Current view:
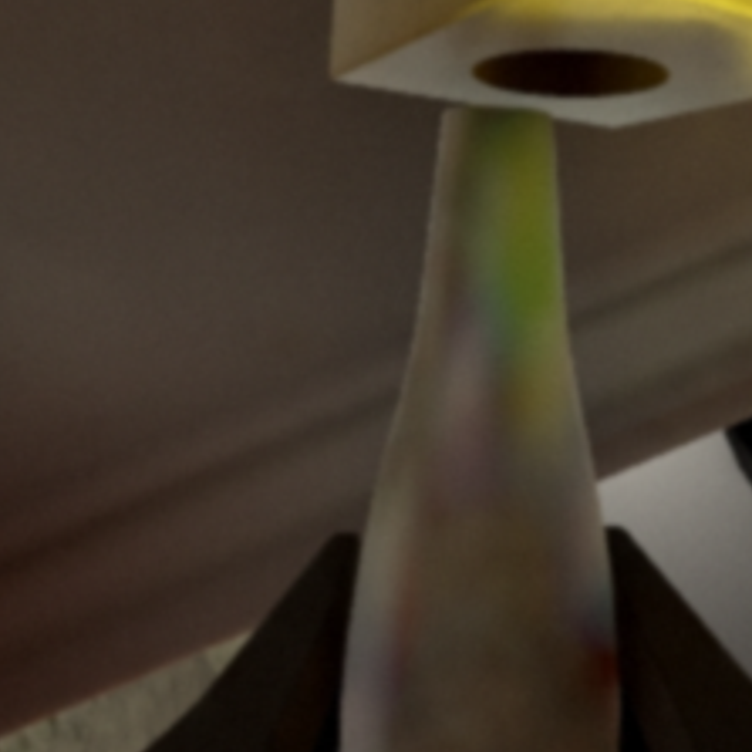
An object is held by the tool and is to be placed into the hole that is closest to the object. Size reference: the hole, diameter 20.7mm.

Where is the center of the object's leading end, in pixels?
[498, 111]
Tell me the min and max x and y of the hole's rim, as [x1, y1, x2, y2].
[471, 48, 670, 98]
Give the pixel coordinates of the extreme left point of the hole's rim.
[470, 73]
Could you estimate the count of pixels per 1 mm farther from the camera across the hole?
2.4
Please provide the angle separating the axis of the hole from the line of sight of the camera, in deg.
76°
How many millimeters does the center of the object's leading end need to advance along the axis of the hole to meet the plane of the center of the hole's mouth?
3.3 mm
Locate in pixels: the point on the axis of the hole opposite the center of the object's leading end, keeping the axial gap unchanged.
[569, 106]
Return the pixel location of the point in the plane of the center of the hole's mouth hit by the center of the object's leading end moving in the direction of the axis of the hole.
[499, 82]
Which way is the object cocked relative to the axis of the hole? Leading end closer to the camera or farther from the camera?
closer
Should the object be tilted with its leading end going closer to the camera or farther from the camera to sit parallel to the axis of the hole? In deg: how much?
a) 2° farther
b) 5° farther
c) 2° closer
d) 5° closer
b
